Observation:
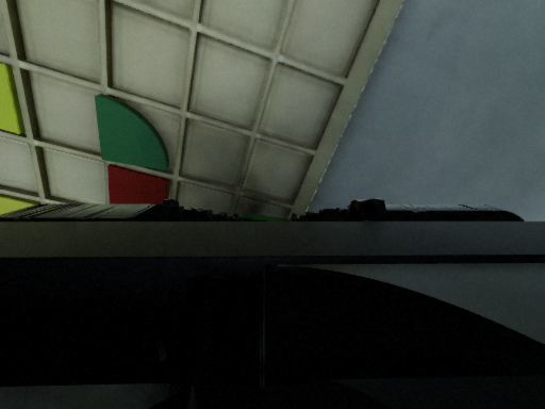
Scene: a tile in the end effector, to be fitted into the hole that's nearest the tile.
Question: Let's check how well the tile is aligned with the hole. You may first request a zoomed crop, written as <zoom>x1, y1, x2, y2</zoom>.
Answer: <zoom>210, 160, 340, 290</zoom>
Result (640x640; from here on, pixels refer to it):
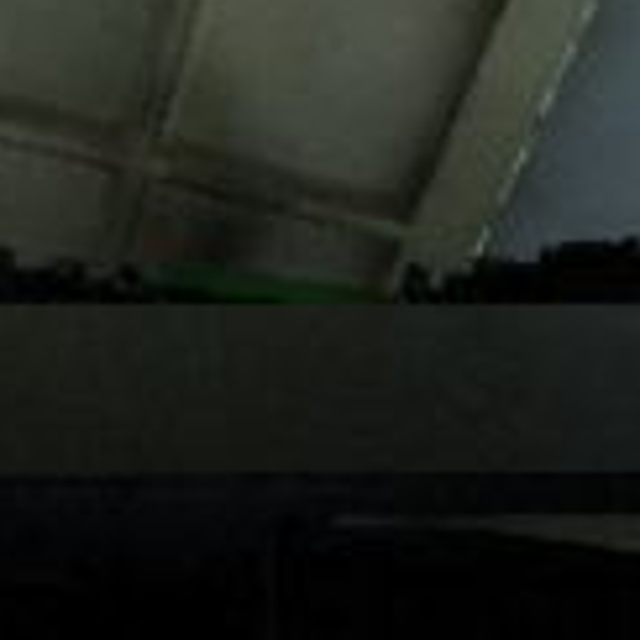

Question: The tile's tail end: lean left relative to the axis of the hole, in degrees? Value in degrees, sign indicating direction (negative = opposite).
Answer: 0

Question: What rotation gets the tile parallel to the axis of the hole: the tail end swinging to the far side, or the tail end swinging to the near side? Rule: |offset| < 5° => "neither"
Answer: neither

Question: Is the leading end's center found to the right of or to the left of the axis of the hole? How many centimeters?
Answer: Right, 0.36 cm

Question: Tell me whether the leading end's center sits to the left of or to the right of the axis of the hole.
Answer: Right

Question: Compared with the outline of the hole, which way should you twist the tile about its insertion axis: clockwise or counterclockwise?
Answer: Twist it clockwise.

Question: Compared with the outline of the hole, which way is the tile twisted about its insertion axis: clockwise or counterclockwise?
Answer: It's twisted counterclockwise.

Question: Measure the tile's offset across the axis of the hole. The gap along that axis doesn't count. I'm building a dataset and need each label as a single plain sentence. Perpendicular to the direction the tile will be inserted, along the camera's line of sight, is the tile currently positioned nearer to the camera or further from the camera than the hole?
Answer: It is positioned nearer to the camera.

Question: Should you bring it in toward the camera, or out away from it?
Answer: Out away from it

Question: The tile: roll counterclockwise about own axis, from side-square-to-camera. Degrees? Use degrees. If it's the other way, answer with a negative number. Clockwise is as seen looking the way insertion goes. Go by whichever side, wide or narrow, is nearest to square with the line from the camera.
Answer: -10

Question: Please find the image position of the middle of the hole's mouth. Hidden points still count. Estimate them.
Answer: (241, 318)

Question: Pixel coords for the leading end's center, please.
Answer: (274, 386)

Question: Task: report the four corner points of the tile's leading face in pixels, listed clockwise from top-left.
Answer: (159, 255), (435, 297), (374, 500), (127, 469)

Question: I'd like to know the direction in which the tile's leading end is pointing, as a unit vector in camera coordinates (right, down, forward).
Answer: [-0.03, -0.50, 0.87]

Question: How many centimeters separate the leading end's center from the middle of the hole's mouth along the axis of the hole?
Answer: 1.31 cm

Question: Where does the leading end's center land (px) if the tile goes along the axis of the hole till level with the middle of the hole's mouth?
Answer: (274, 310)
